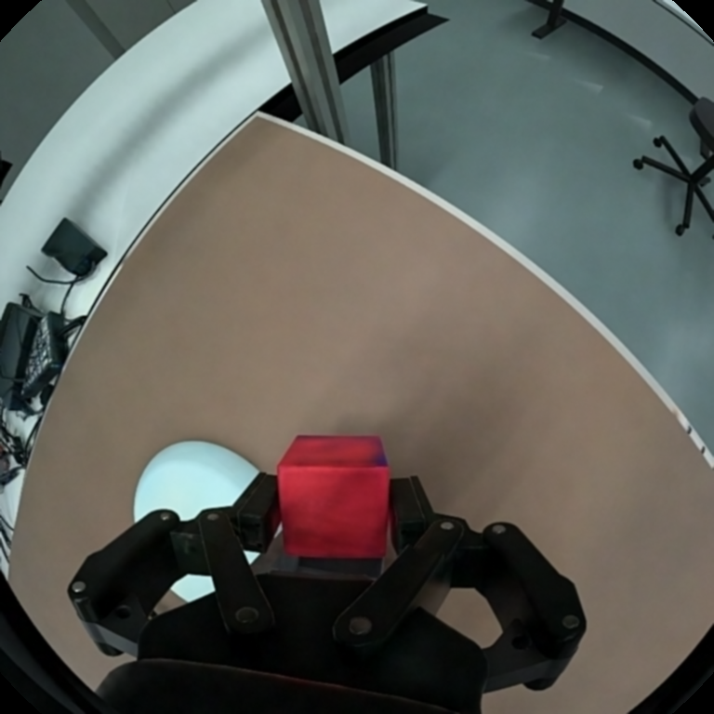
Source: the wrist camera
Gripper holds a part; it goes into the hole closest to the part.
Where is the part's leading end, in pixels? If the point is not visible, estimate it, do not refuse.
(337, 532)
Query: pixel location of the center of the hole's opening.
(334, 554)
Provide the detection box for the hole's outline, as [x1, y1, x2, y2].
[269, 528, 385, 586]
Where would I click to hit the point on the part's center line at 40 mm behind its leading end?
(335, 466)
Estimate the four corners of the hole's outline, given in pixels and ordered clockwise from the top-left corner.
(300, 528), (385, 540), (381, 586), (269, 567)
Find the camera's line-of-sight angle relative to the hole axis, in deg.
62 degrees
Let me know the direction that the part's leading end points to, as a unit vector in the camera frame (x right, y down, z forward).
[0.00, 1.00, 0.03]
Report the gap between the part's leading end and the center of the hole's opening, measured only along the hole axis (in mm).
10 mm
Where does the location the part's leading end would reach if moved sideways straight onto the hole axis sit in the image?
(336, 537)
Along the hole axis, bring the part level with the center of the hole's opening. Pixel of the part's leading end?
(336, 548)
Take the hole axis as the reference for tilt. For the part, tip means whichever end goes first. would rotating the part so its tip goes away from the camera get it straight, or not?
no
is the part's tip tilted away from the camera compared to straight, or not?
yes
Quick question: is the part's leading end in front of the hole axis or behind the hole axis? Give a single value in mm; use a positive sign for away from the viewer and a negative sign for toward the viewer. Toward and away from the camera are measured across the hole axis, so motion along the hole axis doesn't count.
7
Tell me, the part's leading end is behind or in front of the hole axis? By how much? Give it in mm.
Behind, 7 mm
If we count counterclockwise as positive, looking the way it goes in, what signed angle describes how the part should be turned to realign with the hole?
-7°
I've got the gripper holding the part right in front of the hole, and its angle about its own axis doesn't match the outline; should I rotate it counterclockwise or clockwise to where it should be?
Rotate it 7° clockwise.
